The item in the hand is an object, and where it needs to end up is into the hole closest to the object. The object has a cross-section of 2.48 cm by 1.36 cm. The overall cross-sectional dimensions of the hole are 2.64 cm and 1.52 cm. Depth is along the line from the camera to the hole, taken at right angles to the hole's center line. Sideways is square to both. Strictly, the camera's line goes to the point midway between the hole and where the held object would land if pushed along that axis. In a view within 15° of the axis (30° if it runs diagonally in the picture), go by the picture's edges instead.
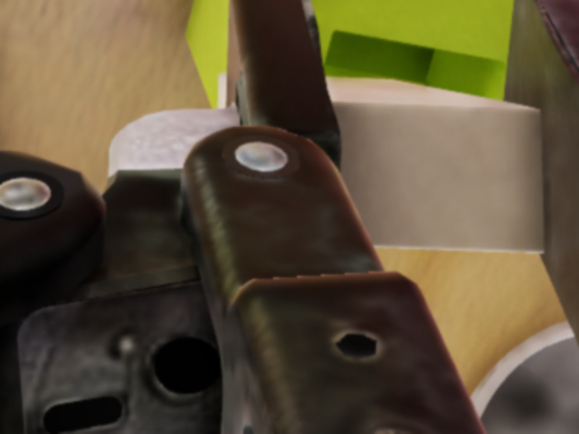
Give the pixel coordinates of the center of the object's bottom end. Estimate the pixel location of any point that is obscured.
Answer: (304, 124)
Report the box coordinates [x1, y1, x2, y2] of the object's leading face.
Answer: [214, 72, 392, 176]
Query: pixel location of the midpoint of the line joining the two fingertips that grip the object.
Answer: (396, 63)
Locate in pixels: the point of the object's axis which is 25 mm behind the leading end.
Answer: (334, 137)
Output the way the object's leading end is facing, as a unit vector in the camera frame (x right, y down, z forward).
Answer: [-0.04, 0.09, 0.99]
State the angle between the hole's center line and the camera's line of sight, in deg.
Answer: 27
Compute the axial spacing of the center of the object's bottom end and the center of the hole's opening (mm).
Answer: 6
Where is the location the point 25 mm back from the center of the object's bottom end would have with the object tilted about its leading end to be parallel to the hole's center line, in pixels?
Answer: (343, 203)
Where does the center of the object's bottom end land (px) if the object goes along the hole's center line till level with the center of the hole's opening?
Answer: (296, 108)
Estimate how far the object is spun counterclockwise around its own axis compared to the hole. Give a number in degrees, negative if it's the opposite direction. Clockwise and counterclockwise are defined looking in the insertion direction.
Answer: 9
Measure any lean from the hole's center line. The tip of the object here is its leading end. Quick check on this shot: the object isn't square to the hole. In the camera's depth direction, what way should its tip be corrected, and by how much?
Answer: Toward the camera, 18°
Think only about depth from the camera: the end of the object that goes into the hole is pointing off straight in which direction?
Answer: Away from the camera
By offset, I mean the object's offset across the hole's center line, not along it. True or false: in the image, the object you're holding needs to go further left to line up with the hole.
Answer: False
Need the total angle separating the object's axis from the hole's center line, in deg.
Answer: 20
